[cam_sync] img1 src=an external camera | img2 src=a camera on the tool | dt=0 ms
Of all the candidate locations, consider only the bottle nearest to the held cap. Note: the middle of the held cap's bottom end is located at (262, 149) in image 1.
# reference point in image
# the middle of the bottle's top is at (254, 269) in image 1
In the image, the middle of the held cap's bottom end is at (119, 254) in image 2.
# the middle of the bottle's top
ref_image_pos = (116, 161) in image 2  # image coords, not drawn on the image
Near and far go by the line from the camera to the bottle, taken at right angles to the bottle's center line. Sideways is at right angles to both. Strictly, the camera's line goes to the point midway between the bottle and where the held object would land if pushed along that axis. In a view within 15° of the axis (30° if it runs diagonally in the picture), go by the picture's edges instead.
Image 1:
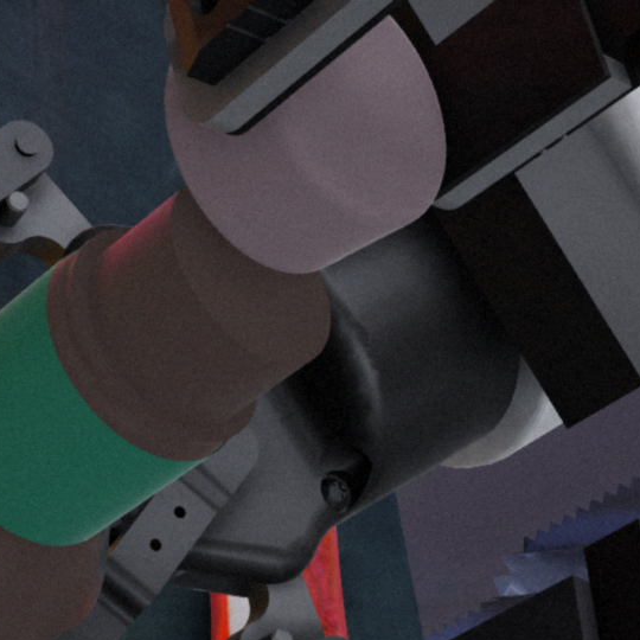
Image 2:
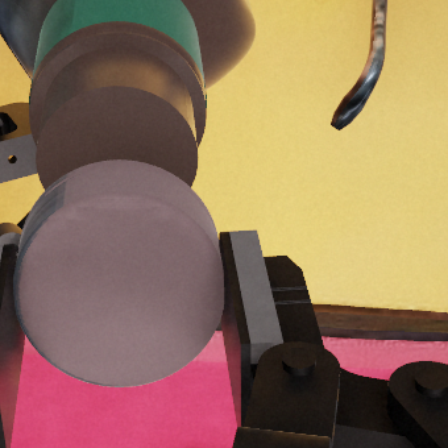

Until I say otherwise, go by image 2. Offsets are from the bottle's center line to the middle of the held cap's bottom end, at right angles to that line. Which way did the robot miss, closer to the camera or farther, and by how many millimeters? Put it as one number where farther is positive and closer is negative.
+17 mm
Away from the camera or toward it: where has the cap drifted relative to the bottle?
Away from it
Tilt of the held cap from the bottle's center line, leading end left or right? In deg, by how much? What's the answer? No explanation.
0°
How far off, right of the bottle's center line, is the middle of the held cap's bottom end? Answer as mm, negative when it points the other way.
0
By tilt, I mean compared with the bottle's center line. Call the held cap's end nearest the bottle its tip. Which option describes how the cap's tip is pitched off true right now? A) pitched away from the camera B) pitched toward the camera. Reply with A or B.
A
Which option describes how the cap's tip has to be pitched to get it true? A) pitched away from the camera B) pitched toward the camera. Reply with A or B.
B
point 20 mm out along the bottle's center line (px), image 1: (348, 197)
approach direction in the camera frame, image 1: [-0.67, 0.44, 0.59]
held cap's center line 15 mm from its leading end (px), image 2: (119, 285)
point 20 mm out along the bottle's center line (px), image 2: (116, 213)
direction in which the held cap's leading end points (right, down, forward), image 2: [0.02, -0.37, 0.93]
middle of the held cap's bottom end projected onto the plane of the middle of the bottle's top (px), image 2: (119, 236)
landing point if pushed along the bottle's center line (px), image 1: (232, 174)
